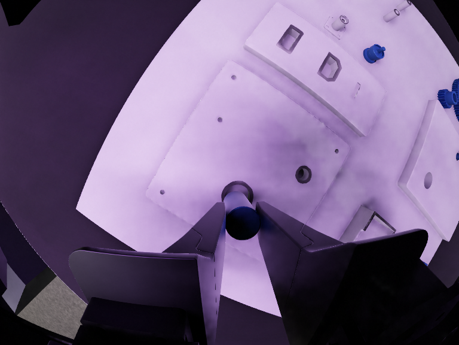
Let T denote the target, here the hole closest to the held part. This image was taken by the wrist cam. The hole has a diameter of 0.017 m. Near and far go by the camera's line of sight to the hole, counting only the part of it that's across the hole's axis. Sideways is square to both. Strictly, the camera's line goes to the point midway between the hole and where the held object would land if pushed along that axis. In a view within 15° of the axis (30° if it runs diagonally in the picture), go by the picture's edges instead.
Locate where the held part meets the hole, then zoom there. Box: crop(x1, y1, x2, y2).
crop(180, 160, 280, 260)
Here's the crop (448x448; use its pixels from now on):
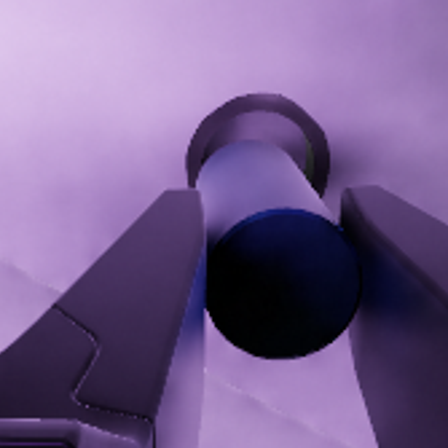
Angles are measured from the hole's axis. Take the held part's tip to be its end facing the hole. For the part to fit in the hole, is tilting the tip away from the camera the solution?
No
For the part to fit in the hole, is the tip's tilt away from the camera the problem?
Yes
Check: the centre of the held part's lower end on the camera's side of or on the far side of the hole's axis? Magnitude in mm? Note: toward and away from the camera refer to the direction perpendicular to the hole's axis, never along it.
Far side, 2 mm
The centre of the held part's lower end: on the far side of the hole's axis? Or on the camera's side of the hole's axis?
Far side
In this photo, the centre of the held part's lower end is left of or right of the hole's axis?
Left
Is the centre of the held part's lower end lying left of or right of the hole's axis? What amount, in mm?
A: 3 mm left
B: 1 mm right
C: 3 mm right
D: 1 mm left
A
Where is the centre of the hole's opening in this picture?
(258, 167)
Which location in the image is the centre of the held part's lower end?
(249, 192)
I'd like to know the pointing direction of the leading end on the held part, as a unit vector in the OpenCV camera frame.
[-0.05, -0.05, 1.00]
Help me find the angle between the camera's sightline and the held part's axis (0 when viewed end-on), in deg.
12°
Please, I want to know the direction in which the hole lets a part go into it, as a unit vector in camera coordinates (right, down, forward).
[-0.08, -0.13, 0.99]
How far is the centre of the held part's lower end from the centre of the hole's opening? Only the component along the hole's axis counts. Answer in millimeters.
2 mm
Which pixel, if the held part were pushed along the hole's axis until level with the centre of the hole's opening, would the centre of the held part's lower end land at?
(247, 188)
